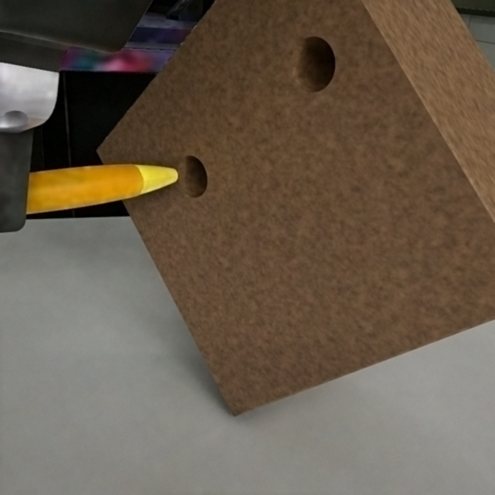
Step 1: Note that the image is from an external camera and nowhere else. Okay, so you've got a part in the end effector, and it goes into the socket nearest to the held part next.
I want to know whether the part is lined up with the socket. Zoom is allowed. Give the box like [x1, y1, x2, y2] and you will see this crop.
[80, 70, 250, 240]
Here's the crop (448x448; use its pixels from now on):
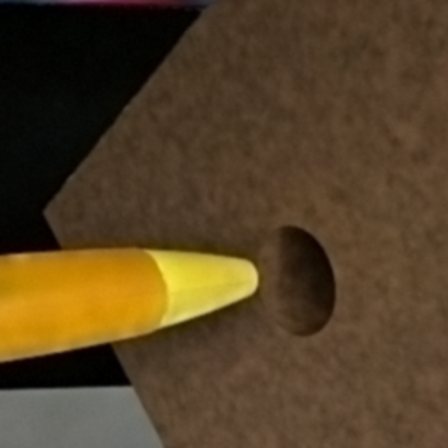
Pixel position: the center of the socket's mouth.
(295, 281)
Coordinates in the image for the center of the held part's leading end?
(247, 277)
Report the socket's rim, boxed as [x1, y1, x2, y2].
[257, 225, 335, 336]
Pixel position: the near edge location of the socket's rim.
(333, 272)
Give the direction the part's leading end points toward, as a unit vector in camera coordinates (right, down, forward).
[0.66, -0.18, 0.73]
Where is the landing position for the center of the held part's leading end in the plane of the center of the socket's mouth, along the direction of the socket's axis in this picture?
(264, 273)
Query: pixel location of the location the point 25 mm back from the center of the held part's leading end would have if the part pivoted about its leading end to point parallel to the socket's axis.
(71, 317)
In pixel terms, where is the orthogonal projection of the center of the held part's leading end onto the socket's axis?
(278, 285)
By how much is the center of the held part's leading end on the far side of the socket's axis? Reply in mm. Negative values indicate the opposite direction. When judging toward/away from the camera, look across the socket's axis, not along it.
4.9
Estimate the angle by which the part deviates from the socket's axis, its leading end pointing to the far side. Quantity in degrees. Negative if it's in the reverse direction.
0
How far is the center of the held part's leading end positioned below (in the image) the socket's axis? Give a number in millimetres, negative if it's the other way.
-1.7
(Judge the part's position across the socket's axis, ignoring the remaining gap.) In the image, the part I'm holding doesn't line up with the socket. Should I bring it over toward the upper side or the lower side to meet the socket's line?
lower
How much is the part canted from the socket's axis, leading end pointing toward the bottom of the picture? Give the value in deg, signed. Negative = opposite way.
4
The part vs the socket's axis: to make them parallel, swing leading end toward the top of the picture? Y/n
yes
